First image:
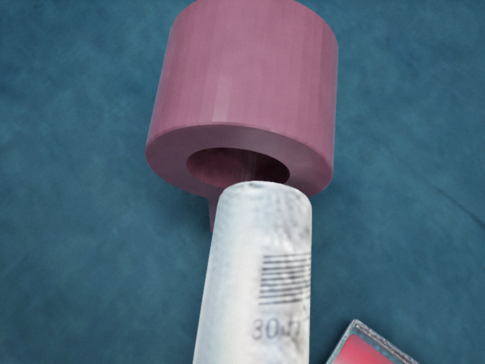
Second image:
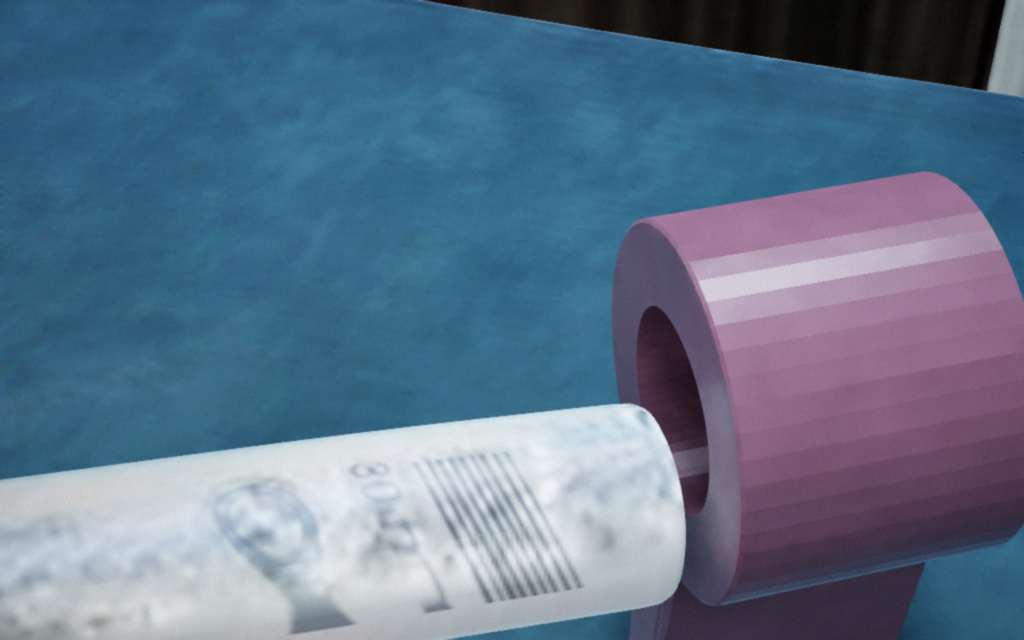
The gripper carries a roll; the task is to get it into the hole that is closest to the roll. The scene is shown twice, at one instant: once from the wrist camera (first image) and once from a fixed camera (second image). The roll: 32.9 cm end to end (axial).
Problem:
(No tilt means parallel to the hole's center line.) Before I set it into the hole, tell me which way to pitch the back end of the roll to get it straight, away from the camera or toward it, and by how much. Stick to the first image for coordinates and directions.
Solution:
Away from the camera by 5°
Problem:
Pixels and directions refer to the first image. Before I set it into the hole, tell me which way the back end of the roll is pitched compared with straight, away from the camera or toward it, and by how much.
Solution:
Toward the camera by 5°
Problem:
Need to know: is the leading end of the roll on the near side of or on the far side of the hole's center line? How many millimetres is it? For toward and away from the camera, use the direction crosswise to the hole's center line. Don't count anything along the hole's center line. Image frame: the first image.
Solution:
far side, 9.4 mm
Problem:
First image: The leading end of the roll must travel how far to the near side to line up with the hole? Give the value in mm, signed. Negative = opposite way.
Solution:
+9.4
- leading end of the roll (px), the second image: (652, 502)
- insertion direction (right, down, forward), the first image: [0.11, -0.91, 0.39]
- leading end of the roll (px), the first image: (265, 201)
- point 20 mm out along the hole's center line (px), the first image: (231, 222)
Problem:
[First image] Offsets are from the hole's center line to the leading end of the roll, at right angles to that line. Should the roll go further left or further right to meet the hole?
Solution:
left
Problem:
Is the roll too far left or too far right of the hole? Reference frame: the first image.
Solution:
right
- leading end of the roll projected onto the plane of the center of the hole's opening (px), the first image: (266, 184)
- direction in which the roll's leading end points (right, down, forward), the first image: [0.10, -0.87, 0.48]
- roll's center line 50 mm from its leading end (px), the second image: (372, 540)
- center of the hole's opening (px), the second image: (671, 412)
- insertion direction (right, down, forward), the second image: [0.96, -0.17, 0.21]
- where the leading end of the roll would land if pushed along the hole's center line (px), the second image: (689, 494)
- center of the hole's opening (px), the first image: (237, 171)
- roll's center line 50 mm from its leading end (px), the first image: (252, 335)
